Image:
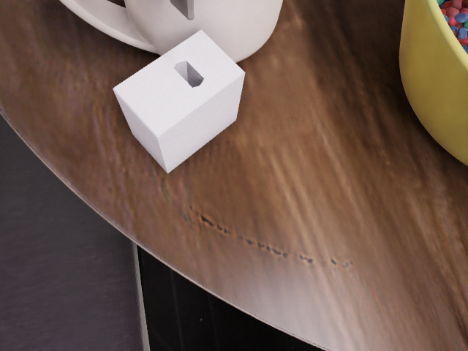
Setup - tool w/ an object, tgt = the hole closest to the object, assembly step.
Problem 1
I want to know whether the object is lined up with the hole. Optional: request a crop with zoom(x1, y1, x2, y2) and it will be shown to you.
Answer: zoom(100, 0, 250, 150)
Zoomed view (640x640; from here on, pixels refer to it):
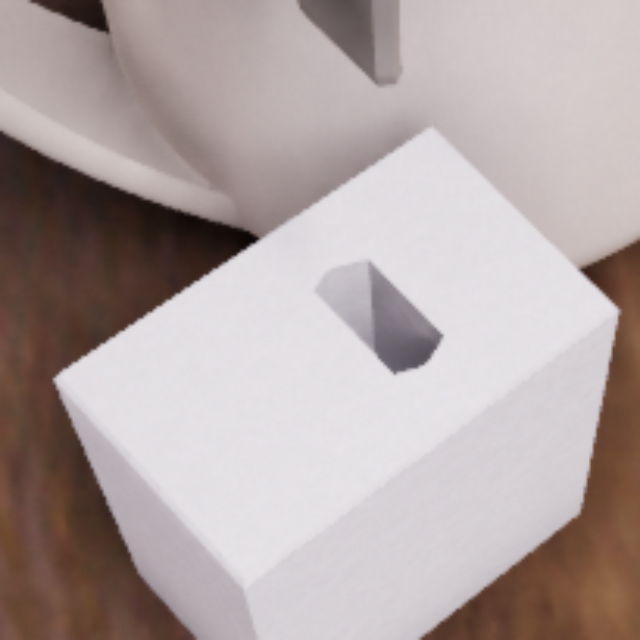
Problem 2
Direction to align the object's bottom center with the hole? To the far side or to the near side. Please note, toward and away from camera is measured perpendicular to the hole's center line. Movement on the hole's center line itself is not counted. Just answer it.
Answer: near side
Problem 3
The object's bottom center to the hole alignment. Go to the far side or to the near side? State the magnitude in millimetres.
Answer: 2.7 mm to the near side
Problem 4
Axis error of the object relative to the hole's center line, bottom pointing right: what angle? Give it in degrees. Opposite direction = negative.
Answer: -2.6
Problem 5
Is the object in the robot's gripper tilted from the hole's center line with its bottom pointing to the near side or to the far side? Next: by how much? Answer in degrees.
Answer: 2.6° to the near side
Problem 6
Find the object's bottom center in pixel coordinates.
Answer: (350, 44)
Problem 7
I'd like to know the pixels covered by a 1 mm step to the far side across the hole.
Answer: 9.7
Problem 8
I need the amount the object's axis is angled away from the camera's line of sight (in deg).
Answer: 46.3
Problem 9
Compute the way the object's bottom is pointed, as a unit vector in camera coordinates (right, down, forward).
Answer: [-0.12, 0.36, 0.92]
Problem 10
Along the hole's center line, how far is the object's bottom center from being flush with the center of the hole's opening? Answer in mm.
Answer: 28.4 mm
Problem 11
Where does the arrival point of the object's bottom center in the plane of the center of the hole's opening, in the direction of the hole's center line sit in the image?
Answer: (368, 289)
